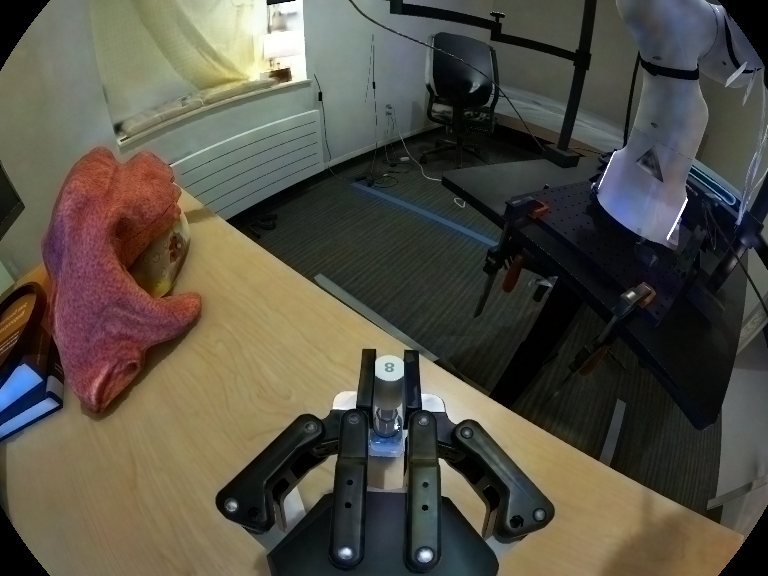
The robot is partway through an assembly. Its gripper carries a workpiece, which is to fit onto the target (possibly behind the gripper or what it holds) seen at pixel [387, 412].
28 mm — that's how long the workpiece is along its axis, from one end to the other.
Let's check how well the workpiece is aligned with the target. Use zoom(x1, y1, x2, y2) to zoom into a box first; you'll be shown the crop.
zoom(340, 350, 440, 450)
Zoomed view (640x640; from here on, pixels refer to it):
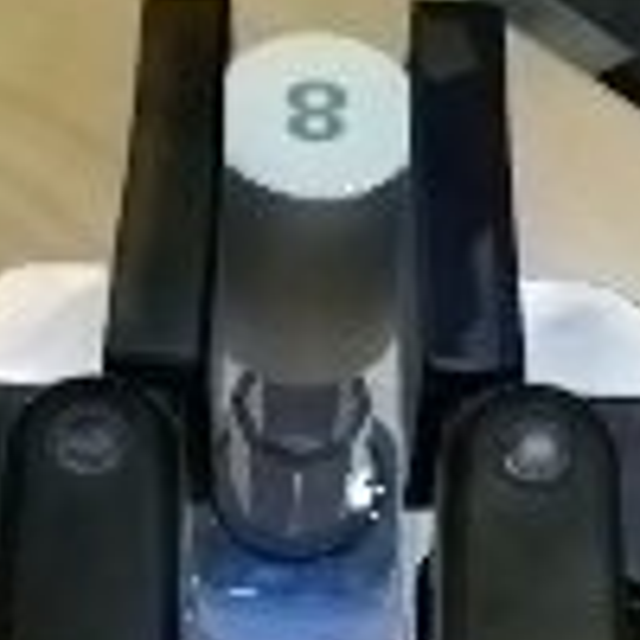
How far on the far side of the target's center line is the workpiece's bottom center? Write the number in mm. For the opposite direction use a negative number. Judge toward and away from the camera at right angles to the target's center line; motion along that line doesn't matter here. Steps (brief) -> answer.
Bottom at (304,303), target at (301,401)
Gap along the axis ≈ 17.4 mm
Pushed straight on, it lands at (300,375)
Its miss has a component of 25.6 px farther from the camera
Scale that way ≈ 9.49 px/mm
Offset = 25.6 / 9.49 = 2.7 mm
Answer: 2.7
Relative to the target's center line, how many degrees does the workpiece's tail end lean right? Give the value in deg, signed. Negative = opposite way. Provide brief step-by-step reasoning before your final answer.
Bottom at (304,303)
20 mm back along its center line: (313,168)
If it were straight, that would be at (310,203)
The difference has a component of 1.3 px right
At about 12.49 px/mm, that's 1.3 / 12.49 = 0.1 mm
Its tail end leans asin(0.1 / 20) = 0° that way
Answer: 0
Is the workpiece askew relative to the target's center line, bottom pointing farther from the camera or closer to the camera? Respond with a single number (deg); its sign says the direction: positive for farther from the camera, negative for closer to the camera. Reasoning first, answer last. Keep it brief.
Bottom at (304,303)
20 mm back along its center line: (313,168)
If it were straight, that would be at (310,203)
The difference has a component of 36.4 px farther from the camera
At about 10.94 px/mm, that's 36.4 / 10.94 = 3.3 mm
Its tail end leans asin(3.3 / 20) = 9° that way, so its bottom points closer to the camera
Answer: -9
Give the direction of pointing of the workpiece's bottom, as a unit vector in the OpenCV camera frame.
[-0.03, 0.81, 0.59]
